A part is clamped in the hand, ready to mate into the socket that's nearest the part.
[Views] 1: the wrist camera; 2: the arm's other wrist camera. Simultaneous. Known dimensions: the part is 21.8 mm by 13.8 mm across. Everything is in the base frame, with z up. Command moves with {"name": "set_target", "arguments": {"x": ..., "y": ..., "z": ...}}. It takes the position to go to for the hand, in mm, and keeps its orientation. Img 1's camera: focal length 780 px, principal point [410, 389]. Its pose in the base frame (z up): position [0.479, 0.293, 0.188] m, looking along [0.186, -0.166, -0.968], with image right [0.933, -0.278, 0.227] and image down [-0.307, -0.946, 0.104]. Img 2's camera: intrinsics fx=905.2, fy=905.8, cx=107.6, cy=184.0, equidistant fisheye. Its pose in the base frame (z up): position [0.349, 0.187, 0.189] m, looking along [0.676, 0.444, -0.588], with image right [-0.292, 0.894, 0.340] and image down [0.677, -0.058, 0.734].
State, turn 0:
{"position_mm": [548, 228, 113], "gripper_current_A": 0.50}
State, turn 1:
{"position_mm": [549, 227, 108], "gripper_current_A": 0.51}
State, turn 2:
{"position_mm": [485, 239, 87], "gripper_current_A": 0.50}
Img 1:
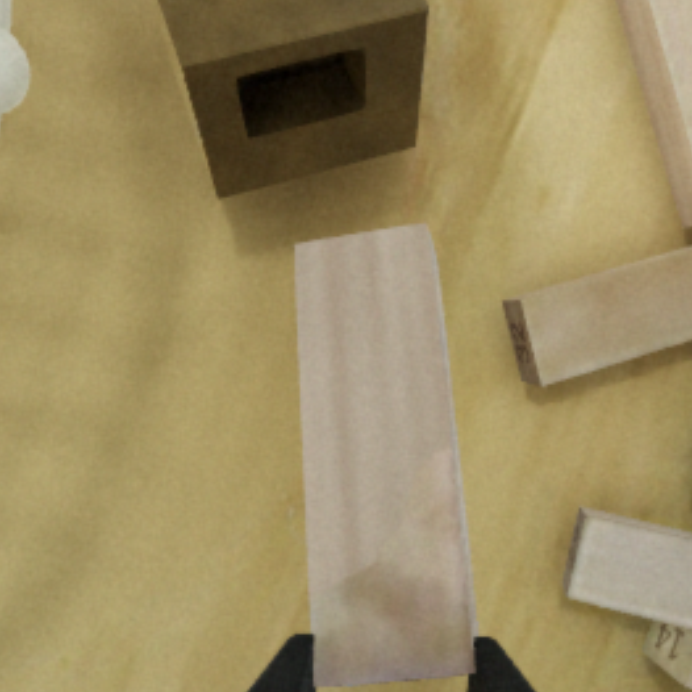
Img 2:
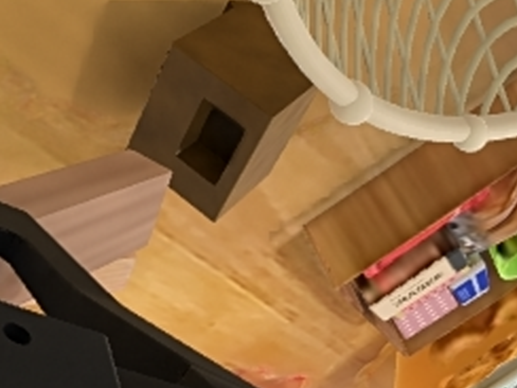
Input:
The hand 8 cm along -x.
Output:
{"name": "set_target", "arguments": {"x": 405, "y": 239, "z": 87}}
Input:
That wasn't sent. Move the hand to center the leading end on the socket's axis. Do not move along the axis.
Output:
{"name": "set_target", "arguments": {"x": 485, "y": 239, "z": 87}}
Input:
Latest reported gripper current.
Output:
0.50 A
